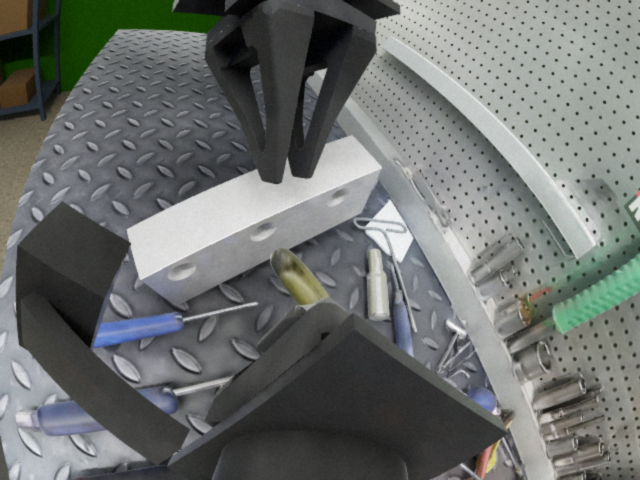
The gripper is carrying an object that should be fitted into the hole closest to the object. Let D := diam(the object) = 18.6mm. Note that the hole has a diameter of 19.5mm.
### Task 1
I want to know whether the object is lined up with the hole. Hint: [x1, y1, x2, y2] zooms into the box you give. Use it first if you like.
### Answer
[210, 200, 330, 320]
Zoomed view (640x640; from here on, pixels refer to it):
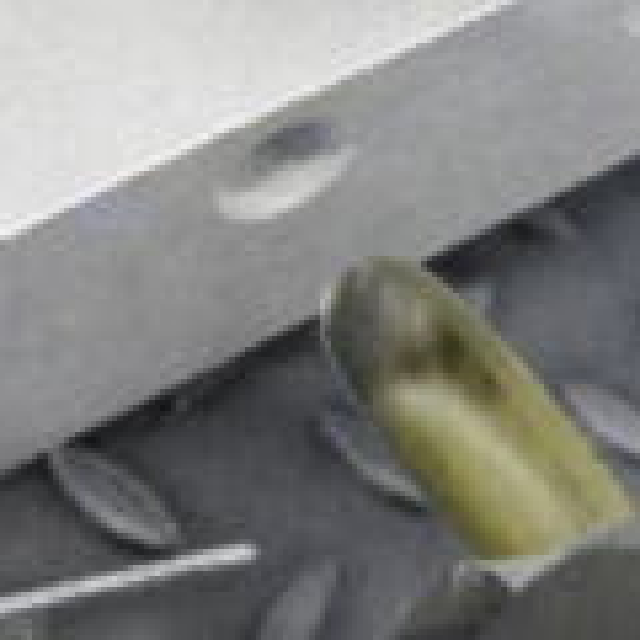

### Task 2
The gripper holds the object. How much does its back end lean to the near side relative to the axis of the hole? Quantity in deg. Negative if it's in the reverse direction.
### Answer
+3

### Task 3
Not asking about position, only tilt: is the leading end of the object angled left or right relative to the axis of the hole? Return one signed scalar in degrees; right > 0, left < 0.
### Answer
-7

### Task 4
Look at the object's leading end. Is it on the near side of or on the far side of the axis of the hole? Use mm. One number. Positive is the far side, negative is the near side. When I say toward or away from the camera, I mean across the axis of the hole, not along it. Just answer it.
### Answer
+4.7

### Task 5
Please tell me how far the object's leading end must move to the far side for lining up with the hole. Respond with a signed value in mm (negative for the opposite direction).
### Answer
-4.7
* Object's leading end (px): (353, 281)
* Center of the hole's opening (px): (288, 170)
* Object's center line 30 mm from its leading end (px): (505, 469)
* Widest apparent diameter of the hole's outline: 161 px
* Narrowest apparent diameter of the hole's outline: 73 px
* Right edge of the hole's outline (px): (357, 129)
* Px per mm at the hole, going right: 8.2
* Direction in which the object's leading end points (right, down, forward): [-0.63, -0.69, 0.36]
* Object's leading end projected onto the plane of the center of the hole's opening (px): (296, 184)
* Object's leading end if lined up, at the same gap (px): (346, 268)
